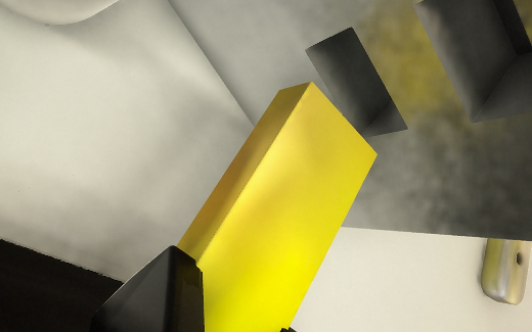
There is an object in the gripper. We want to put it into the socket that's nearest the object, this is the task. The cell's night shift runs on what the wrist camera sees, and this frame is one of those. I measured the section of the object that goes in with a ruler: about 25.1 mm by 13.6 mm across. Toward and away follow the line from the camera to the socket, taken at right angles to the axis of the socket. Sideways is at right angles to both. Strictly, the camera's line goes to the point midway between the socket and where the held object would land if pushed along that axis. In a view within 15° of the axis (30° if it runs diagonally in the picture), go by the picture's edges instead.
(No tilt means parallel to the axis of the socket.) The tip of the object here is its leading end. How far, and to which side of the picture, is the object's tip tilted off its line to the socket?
11° to the left
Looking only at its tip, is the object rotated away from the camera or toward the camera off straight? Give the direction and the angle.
Toward the camera, 8°
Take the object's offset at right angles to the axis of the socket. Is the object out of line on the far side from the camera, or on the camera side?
On the far side from the camera, 4.0 mm.
